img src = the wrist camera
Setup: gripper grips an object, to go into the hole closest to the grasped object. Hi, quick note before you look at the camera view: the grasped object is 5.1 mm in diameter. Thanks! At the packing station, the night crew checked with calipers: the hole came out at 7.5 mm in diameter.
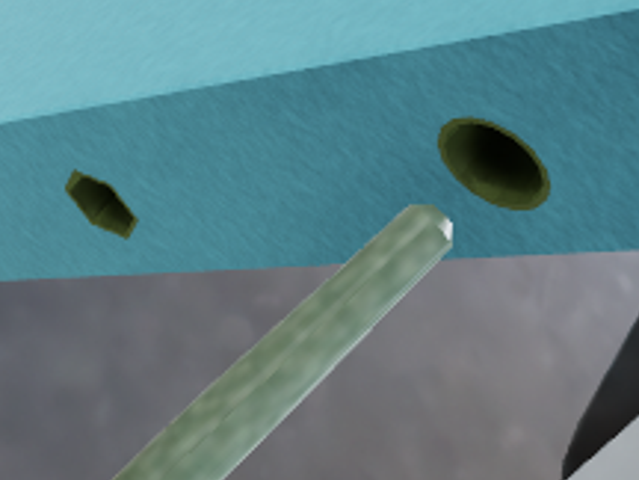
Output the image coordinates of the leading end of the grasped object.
(441, 214)

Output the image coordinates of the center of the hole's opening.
(493, 164)

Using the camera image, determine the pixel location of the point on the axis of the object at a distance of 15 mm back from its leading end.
(283, 366)

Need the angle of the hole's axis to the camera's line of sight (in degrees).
54.8

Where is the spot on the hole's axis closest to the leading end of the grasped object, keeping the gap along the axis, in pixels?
(452, 217)

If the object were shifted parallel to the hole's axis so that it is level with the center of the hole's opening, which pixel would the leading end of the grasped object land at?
(481, 162)

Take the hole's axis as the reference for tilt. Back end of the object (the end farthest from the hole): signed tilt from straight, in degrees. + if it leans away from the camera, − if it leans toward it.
24.9°

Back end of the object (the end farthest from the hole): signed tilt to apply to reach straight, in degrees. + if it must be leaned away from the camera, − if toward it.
-24.9°

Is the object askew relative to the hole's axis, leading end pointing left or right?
Right
